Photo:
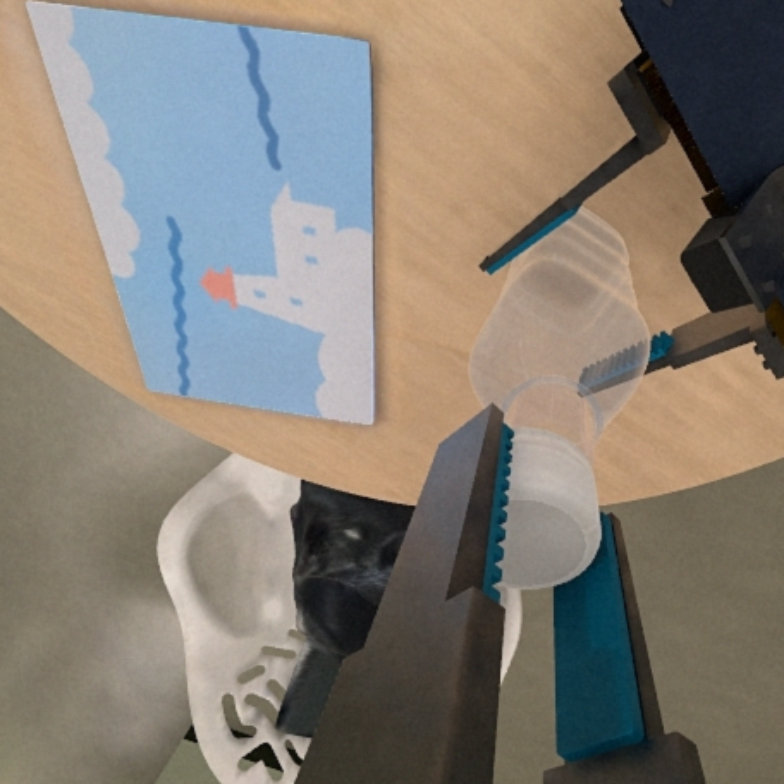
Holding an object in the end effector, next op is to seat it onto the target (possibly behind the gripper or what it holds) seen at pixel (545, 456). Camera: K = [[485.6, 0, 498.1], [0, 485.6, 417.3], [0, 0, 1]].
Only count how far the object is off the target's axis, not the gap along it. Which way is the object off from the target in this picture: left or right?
left
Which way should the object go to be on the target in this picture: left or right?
right
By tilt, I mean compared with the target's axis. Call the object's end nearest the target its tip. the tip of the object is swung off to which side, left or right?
left
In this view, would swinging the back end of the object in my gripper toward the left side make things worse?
No
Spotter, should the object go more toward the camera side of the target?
No
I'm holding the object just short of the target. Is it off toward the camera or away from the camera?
It's off toward the camera.
